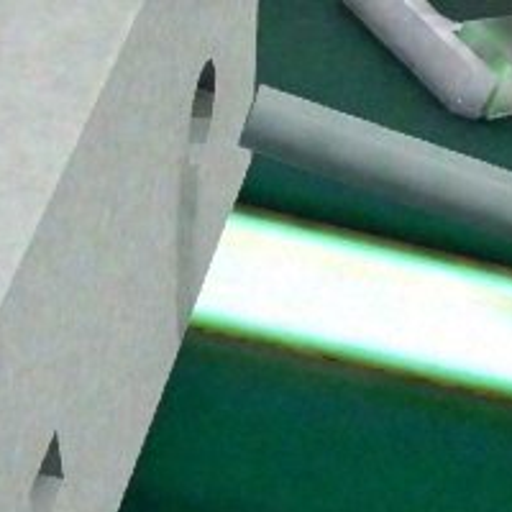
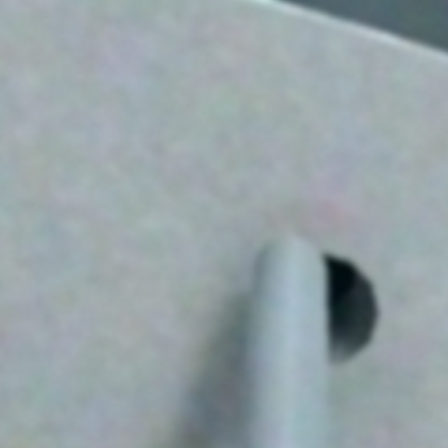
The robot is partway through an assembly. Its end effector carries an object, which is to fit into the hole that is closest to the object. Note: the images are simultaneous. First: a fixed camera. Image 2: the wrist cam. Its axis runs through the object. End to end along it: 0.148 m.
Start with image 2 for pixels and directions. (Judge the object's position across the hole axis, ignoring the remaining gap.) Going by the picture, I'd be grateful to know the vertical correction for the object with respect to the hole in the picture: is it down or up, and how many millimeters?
Down, 6 mm

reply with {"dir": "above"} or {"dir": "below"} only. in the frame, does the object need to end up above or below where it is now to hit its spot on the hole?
{"dir": "below"}

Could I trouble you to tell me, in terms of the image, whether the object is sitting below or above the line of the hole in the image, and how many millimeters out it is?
Above, 6 mm

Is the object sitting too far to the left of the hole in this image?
Yes

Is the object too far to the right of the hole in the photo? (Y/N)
N

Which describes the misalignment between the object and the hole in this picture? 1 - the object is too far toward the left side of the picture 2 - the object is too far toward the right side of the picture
1

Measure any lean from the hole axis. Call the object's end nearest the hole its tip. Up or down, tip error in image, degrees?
Up 17°

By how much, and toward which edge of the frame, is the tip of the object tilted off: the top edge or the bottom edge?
17° toward the top edge
